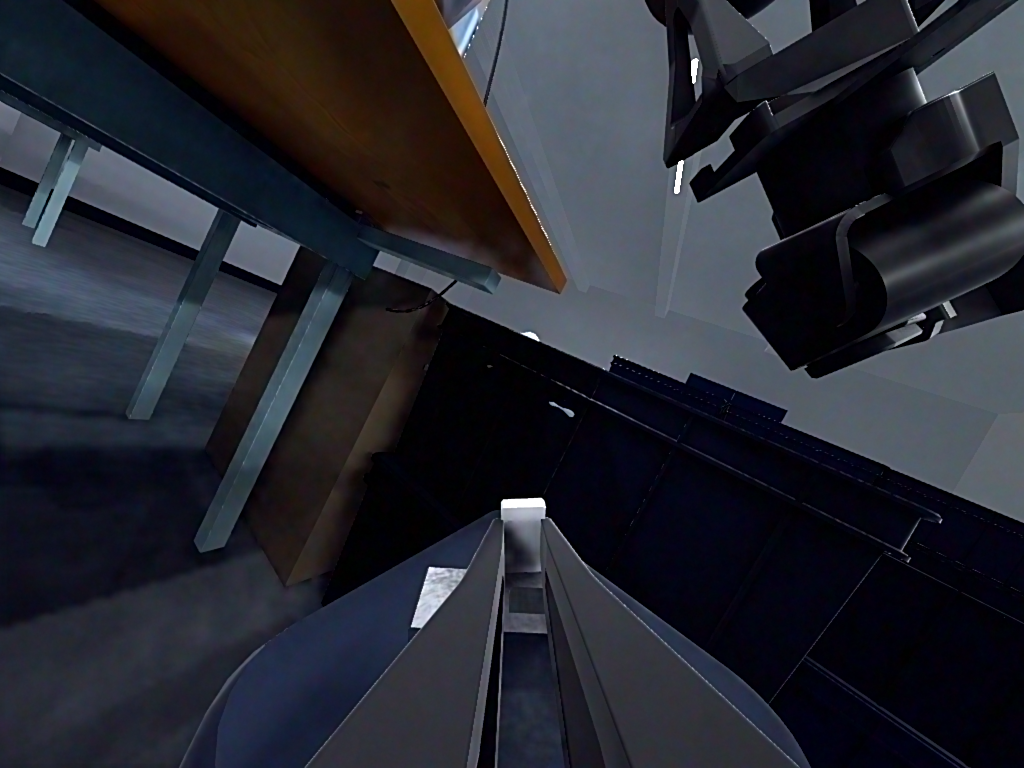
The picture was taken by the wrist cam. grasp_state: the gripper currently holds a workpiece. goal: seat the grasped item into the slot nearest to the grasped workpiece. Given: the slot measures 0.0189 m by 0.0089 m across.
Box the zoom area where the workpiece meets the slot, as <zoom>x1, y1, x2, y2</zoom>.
<zoom>420, 440, 610, 630</zoom>
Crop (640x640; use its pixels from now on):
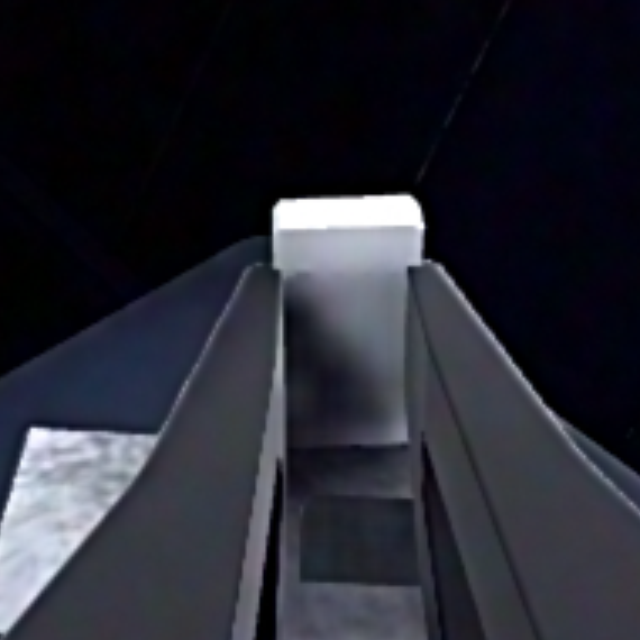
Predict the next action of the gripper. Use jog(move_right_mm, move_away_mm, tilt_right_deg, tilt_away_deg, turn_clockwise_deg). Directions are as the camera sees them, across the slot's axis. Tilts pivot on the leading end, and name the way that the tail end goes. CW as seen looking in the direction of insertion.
jog(6.3, -9.1, 4, 6, 1)
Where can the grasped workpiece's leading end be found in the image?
[347, 427]
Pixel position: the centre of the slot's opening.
[398, 540]
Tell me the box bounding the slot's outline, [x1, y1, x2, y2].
[299, 492, 506, 591]
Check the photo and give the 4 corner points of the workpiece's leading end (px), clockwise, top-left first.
[280, 412], [412, 407], [417, 442], [280, 448]
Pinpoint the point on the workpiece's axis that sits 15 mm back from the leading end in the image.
[347, 316]
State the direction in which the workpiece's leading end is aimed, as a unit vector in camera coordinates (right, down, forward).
[0.02, 0.94, 0.34]
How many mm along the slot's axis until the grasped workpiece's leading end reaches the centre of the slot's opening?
2.6 mm
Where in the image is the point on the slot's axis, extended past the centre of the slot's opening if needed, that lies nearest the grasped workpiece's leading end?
[401, 518]
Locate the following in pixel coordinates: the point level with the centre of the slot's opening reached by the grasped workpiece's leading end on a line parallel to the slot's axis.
[345, 447]
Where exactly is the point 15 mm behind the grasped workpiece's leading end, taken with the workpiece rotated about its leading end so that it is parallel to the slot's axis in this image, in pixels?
[360, 305]
